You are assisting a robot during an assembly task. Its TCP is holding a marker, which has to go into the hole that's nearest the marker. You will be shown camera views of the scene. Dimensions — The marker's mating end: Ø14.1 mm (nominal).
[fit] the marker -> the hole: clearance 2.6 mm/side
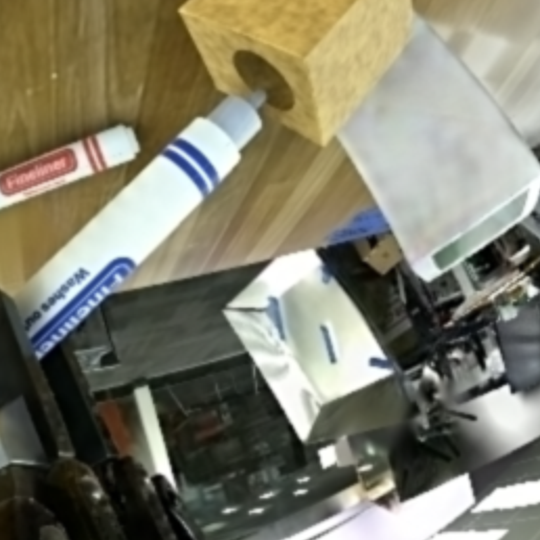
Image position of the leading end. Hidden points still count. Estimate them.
(263, 92)
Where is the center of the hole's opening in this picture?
(263, 80)
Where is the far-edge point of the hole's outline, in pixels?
(252, 92)
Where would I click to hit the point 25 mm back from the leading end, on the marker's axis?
(197, 160)
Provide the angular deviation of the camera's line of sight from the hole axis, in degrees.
64
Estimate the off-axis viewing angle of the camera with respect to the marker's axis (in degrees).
62
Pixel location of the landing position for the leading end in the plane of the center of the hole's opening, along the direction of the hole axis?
(268, 86)
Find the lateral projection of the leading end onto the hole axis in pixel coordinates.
(257, 86)
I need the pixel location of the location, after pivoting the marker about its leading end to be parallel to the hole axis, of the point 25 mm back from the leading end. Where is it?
(196, 162)
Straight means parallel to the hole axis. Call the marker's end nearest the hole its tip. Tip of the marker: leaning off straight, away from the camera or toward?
Away
